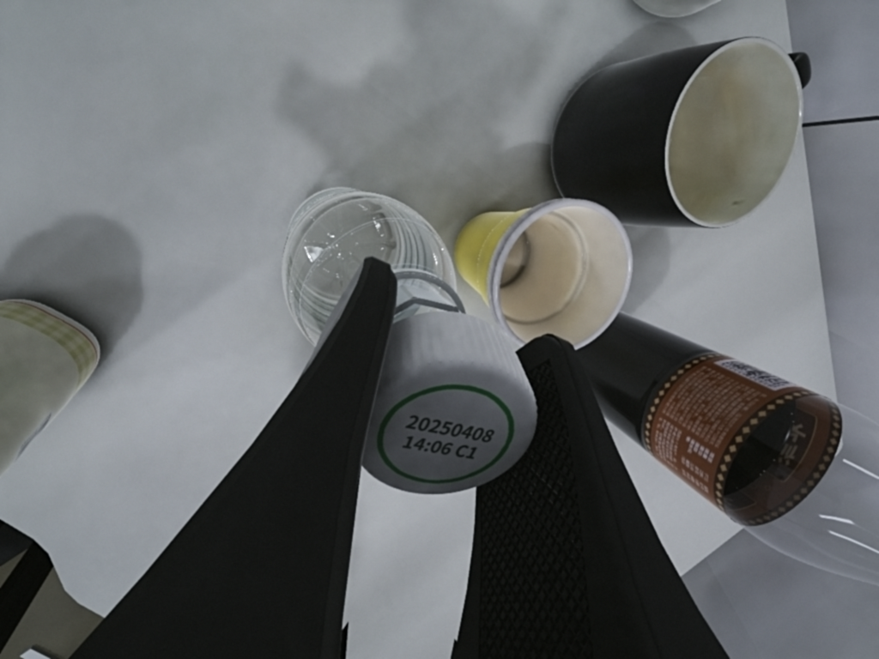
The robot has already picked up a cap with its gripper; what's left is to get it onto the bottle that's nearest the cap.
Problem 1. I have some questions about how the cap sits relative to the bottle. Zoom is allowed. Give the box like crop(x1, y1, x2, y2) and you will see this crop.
crop(250, 240, 550, 540)
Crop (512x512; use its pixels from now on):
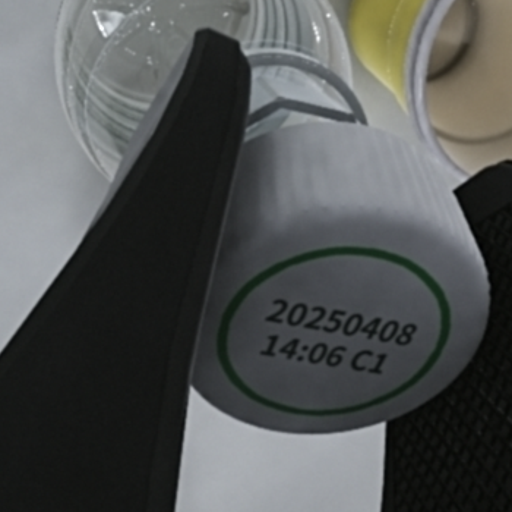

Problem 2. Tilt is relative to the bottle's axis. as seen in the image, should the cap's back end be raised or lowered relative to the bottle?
it should be raised.

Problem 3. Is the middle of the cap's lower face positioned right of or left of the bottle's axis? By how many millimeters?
left, 0.7 mm

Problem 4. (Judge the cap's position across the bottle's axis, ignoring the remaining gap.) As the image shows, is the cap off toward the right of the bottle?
No
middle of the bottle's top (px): x=291, y=195
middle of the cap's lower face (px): x=318, y=241
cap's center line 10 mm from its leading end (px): x=329, y=306
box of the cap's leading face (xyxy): [173, 118, 456, 342]
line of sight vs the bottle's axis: 27°
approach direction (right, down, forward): [-0.30, -0.32, 0.90]
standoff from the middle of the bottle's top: 13.3 mm
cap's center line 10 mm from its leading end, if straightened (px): x=348, y=285
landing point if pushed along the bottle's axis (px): x=286, y=195
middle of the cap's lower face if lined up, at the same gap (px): x=323, y=241
